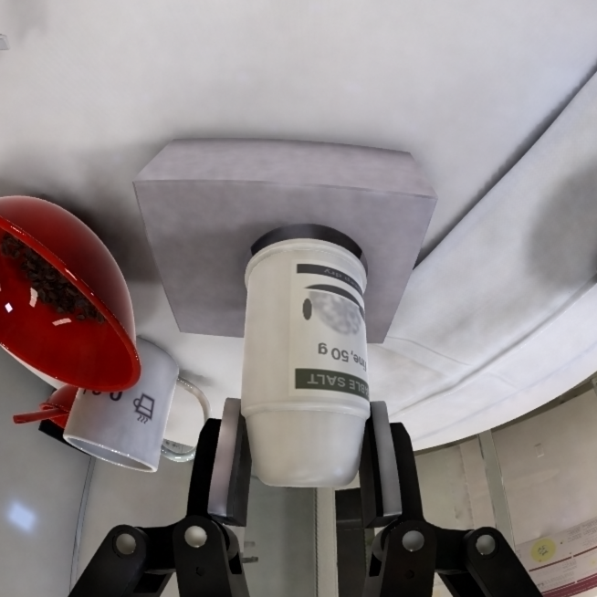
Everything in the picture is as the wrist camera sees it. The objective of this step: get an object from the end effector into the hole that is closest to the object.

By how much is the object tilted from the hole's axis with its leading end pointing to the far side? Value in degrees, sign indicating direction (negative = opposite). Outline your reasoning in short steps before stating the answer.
If it were straight, the object would be seen about 45° from end-on
It's seen about 53° from end-on
Its back end leans 53 - 45 = 8° to the far side, so its leading end points to the near side
Answer: -8
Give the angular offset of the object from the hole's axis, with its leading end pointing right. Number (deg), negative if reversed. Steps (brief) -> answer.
Leading end at [305, 280]
50 mm back along its center line: [302, 414]
If it were straight, that would be at [303, 407]
The difference has a component of 0.5 px left
At about 3.48 px/mm, that's 0.5 / 3.48 = 0.1 mm
Its back end leans asin(0.1 / 50) = 0° that way
Answer: 0
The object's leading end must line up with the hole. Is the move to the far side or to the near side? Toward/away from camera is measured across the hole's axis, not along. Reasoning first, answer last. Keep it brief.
Leading end at [305, 280], hole at [305, 275]
Gap along the axis ≈ 6.3 mm
Pushed straight in, it lands at [305, 269]
Its miss has a component of 5.7 px to the near side
Scale that way ≈ 1.85 px/mm
Offset = 5.7 / 1.85 = 3.1 mm
Answer: Far side
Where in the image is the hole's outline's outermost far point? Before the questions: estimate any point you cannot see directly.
[304, 314]
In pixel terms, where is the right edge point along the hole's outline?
[367, 276]
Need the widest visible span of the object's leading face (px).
120 px
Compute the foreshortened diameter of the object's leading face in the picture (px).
75 px
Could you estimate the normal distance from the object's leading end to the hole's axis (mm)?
3.1 mm
